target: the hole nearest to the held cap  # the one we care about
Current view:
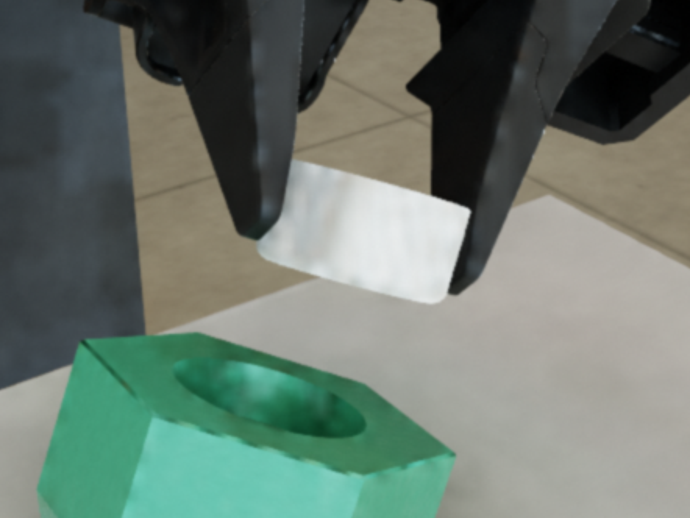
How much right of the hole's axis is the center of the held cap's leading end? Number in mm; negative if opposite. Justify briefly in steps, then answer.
Leading end at (350, 281), hole at (272, 396)
Gap along the axis ≈ 27.4 mm
Pushed straight in, it lands at (307, 412)
Its miss has a component of 38.1 px right
Scale that way ≈ 5.12 px/mm
Offset = 38.1 / 5.12 = 7.4 mm
Final answer: 7.4
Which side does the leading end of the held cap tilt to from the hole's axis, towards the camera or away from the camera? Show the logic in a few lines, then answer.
If it were straight, the held cap would be seen about 80° from end-on
It's seen about 88° from end-on
Its rear end leans 88 - 80 = 8° away from the camera, so its leading end points towards the camera
Final answer: Towards
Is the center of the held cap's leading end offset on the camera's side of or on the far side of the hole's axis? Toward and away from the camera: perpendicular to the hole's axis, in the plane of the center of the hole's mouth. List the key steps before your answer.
Leading end at (350, 281), hole at (272, 396)
Gap along the axis ≈ 27.4 mm
Pushed straight in, it lands at (307, 412)
Its miss has a component of 4.7 px towards the camera
Scale that way ≈ 1.36 px/mm
Offset = 4.7 / 1.36 = 3.5 mm
Final answer: Camera's side
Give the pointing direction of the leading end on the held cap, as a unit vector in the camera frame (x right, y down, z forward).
[-0.26, 0.96, 0.05]
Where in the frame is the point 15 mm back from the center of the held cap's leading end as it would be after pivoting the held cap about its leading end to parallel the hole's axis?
(374, 207)
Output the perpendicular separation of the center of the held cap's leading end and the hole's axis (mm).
8.2 mm
